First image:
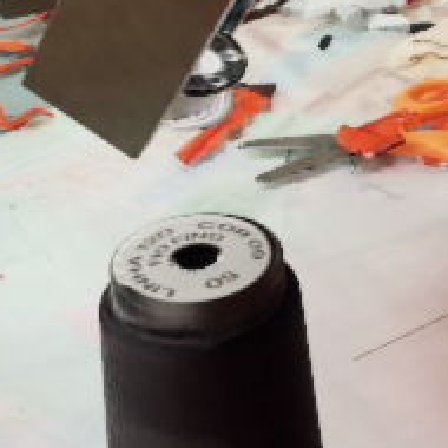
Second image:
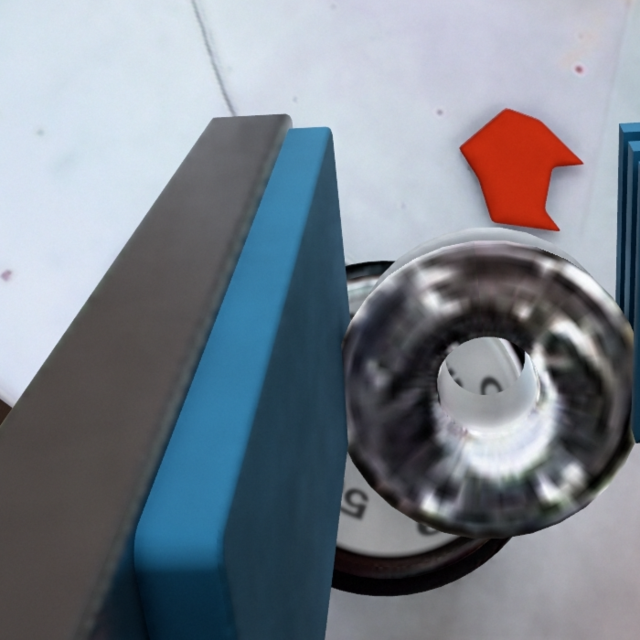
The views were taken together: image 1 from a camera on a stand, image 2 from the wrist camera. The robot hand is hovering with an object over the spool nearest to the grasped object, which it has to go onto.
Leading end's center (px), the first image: [175, 93]
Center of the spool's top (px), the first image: [196, 257]
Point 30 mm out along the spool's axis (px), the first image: [183, 109]
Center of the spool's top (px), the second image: [389, 423]
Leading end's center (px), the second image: [485, 356]
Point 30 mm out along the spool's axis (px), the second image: [405, 417]
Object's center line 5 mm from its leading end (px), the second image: [486, 375]
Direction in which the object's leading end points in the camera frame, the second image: [0.03, -0.20, 0.98]
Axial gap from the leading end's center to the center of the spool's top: 30 mm
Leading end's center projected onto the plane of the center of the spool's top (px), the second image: [449, 377]
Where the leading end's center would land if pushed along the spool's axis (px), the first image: [188, 235]

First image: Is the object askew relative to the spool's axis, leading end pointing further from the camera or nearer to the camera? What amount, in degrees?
15° further

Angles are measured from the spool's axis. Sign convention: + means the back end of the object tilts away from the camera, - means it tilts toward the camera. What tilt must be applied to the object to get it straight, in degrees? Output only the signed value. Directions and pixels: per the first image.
+15

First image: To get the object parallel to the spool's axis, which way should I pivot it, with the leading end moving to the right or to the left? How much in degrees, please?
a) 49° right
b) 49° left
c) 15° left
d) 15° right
d

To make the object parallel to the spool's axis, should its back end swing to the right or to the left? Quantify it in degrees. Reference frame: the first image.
15° left

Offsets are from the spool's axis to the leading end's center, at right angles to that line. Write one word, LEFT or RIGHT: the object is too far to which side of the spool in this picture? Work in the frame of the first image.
LEFT

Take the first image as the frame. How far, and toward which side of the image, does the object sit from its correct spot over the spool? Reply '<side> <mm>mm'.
left 1mm

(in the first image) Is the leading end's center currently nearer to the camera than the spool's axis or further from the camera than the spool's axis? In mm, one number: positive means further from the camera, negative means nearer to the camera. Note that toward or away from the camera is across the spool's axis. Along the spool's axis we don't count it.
8
